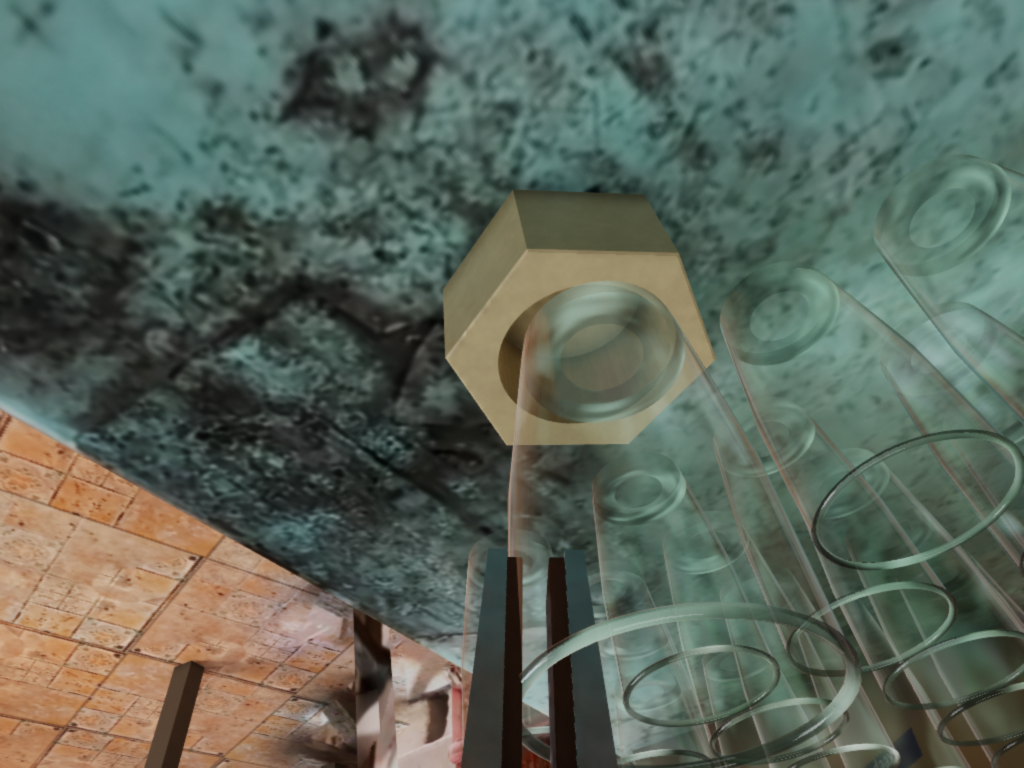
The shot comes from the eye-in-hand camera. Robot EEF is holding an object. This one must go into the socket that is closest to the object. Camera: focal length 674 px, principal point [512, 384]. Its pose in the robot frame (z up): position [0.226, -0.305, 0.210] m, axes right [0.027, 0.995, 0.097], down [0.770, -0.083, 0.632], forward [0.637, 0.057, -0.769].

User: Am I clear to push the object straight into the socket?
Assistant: Not yet. Swing the object's rear end 3° right, pivoting on its leading end. Shift the object 6 mm left and 21 mm to the far side. Then slide it straight in.
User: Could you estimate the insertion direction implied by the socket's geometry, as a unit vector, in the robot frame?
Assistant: [0.00, 0.00, -1.00]
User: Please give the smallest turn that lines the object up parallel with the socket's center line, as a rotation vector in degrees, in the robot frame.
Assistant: [-3, 0, 0]
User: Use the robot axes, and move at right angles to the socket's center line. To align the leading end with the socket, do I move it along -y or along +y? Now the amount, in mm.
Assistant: 0 mm
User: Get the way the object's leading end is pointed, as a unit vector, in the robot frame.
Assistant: [0.00, 0.05, -1.00]
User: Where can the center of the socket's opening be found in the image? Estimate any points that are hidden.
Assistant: [584, 359]
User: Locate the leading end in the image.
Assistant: [599, 346]
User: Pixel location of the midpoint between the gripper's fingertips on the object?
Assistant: [534, 580]
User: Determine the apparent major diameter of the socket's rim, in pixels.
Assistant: 175 px
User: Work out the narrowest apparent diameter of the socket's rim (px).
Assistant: 135 px
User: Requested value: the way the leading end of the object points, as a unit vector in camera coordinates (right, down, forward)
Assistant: [-0.04, -0.63, 0.77]
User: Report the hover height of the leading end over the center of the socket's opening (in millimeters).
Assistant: 22 mm
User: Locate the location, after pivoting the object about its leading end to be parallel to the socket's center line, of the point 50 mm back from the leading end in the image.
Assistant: [640, 470]
